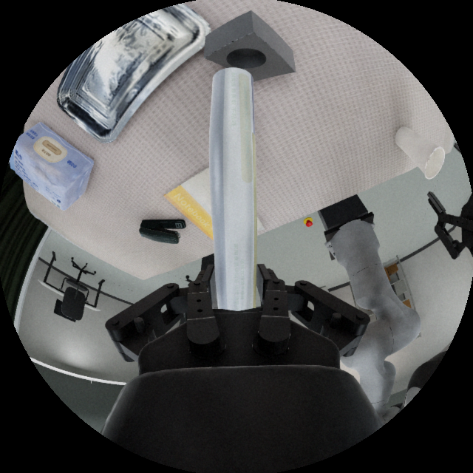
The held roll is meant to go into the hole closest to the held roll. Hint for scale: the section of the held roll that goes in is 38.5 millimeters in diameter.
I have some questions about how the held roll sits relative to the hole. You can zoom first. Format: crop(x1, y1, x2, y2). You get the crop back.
crop(130, 30, 320, 220)
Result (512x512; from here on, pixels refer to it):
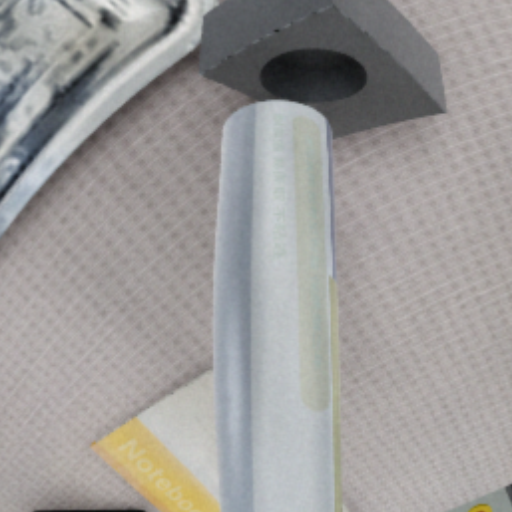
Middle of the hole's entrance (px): (313, 77)
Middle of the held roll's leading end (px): (276, 131)
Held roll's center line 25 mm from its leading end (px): (277, 179)
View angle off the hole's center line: 52°
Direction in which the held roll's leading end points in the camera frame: [-0.02, -0.98, -0.19]
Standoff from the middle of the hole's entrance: 28.0 mm
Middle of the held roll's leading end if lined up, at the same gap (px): (315, 131)
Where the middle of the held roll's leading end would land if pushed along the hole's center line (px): (276, 78)

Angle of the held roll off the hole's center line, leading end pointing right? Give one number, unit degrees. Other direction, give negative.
-1

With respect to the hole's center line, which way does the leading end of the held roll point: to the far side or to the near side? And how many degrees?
12° to the far side

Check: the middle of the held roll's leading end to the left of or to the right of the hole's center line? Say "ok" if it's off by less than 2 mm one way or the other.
Left

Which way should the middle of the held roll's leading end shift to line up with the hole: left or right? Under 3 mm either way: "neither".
Right
